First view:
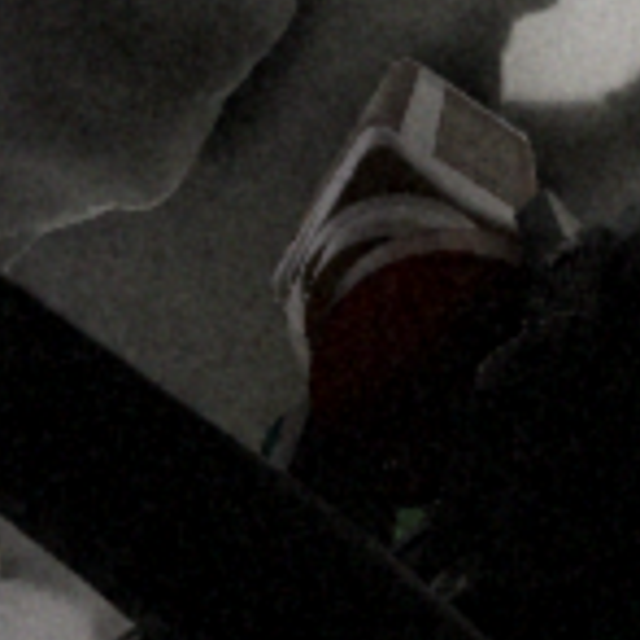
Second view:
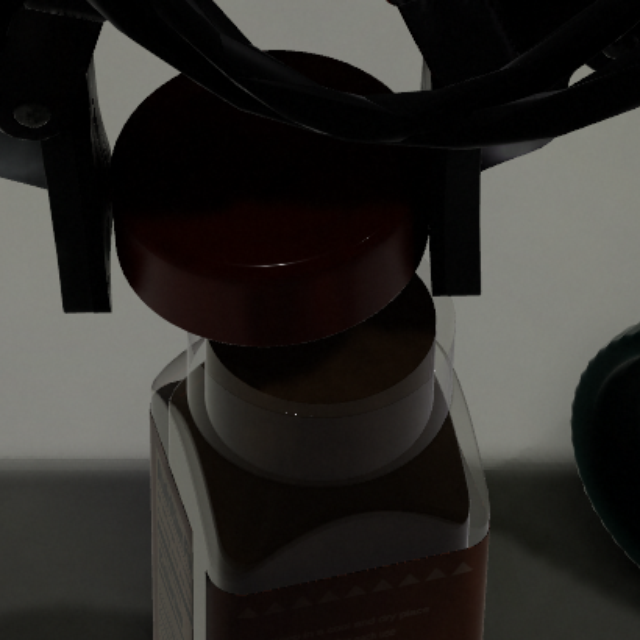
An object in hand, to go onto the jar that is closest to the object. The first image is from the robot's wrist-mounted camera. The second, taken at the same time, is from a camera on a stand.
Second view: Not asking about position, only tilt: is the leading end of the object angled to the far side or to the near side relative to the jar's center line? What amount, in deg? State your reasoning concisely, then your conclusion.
If it were straight, the object would be seen about 44° from end-on
It's seen about 42° from end-on
Its rear end leans 44 - 42 = 2° to the near side, so its leading end points to the far side
=> far side, 2°
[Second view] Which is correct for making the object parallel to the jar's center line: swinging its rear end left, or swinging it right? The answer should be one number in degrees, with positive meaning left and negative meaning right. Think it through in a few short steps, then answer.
Leading end at [272, 230]
10 mm back along its center line: [268, 182]
If it were straight, that would be at [272, 180]
The difference has a component of 4.0 px left
At about 7.17 px/mm, that's 4.0 / 7.17 = 0.6 mm
Its rear end leans asin(0.6 / 10) = 3° that way, so its leading end points right
=> -3
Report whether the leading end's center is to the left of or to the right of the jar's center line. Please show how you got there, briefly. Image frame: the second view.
Leading end at [272, 230], jar at [321, 317]
Gap along the axis ≈ 10.7 mm
Pushed straight on, it lands at [271, 282]
Its miss has a component of 50.0 px left
Scale that way ≈ 7.03 px/mm
Offset = 50.0 / 7.03 = 7.1 mm
=> left
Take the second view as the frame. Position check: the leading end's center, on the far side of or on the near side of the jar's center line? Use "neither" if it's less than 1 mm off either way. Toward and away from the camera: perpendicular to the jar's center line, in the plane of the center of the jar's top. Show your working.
The second view: leading end at [272, 230], jar at [321, 317]
The first view: leading end at [450, 355], jar at [396, 325]
Let g be the gap along the axis, d the offset away from the second view's camera, and s the offset to the right in the second view
s ≈ -7.1 mm
In the second view it looks 12.3 mm out along the axis: 0.68 g + 0.73 d + 0.01 s = 12.3
In the first view it looks 9.8 mm across the axis (right is positive): 0.79 d - 0.62 s = 9.8
Solving: g = 10.9 mm, d = 6.8 mm
=> far side
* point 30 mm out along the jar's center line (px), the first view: [380, 407]
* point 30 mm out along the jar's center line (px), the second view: [323, 168]
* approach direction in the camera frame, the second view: [0.03, 0.68, 0.73]
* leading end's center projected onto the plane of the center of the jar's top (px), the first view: [452, 329]
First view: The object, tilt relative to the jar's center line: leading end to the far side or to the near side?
far side
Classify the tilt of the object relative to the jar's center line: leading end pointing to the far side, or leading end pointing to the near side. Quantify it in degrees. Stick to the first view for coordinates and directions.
far side, 4°
